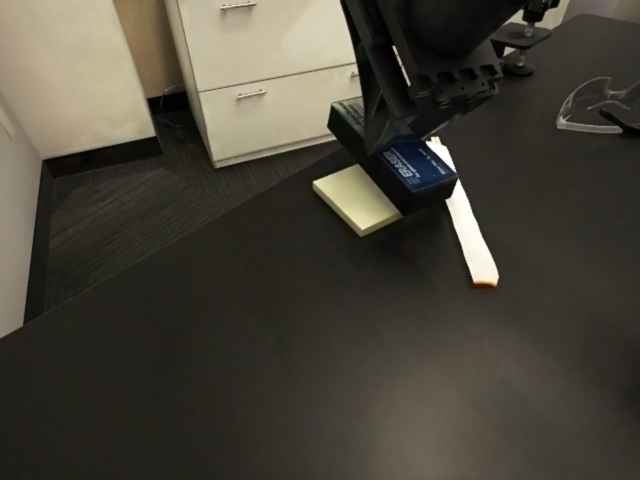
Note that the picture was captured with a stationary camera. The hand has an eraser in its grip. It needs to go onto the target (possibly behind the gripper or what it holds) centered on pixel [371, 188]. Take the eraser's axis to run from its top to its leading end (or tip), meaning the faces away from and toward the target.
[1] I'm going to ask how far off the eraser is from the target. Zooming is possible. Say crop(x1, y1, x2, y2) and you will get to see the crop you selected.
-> crop(280, 50, 510, 280)
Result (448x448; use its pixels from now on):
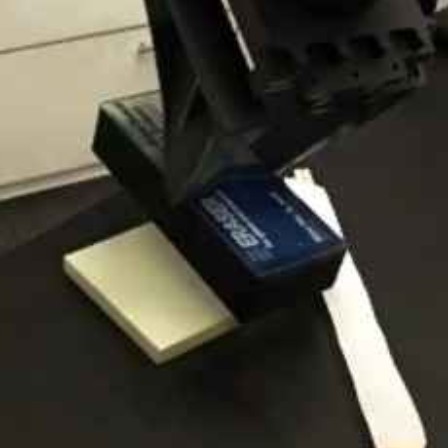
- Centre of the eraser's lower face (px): (205, 216)
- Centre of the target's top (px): (177, 270)
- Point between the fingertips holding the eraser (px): (209, 185)
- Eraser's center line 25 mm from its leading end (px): (219, 173)
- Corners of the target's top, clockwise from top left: (62, 256), (192, 203), (299, 284), (159, 351)
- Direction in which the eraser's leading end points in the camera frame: [-0.11, 0.61, 0.78]
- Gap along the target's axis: 13.8 mm
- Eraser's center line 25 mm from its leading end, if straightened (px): (210, 169)
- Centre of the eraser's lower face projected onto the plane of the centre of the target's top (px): (203, 239)
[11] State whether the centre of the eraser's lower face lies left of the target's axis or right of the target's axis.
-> Right
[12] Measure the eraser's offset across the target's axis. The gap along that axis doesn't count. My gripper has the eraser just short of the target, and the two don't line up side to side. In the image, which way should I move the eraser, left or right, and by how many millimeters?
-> Left, 11.2 mm
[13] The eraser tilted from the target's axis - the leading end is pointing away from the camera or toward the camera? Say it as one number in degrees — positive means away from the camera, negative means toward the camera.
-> +5
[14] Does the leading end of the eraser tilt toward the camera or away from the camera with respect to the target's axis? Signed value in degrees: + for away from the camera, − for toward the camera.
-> +5
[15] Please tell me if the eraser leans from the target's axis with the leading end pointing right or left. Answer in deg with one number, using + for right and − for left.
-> -10
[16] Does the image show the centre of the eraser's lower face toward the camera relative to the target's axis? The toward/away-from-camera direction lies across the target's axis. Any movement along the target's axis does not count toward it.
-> No
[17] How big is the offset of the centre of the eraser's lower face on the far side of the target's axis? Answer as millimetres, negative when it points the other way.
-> +25.1
